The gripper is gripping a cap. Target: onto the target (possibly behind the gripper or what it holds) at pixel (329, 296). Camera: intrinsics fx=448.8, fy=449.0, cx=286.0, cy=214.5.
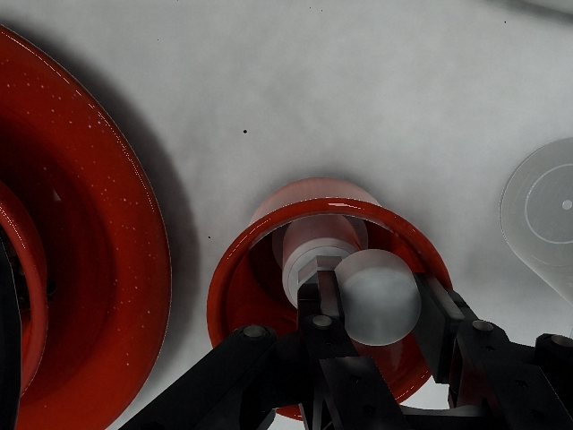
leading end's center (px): (371, 289)
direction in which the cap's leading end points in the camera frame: [0.02, -0.28, 0.96]
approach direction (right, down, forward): [0.02, -0.26, 0.96]
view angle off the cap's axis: 27.3°
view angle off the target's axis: 25.9°
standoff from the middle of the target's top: 6.7 mm
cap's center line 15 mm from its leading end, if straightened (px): (378, 308)
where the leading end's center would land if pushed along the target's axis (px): (368, 282)

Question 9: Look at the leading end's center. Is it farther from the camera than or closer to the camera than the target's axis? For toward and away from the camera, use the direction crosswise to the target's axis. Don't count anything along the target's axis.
closer

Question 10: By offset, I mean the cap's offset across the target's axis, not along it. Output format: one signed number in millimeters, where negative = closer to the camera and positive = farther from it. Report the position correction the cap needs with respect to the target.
1.9
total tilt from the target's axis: 0.9°
